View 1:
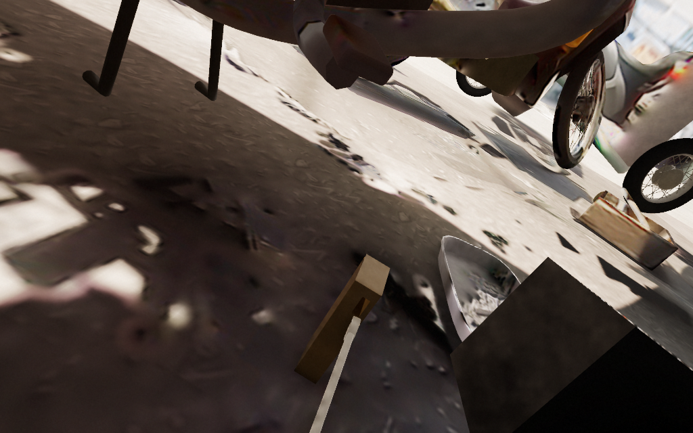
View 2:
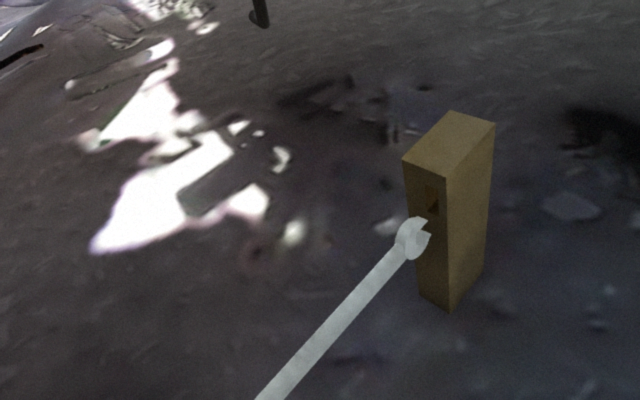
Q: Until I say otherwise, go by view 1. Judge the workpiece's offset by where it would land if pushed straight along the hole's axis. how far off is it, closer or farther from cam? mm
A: farther, 6.3 mm

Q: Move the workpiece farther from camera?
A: No

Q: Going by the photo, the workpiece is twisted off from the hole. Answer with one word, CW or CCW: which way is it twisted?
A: CCW

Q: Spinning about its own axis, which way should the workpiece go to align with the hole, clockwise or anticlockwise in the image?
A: It should go clockwise.
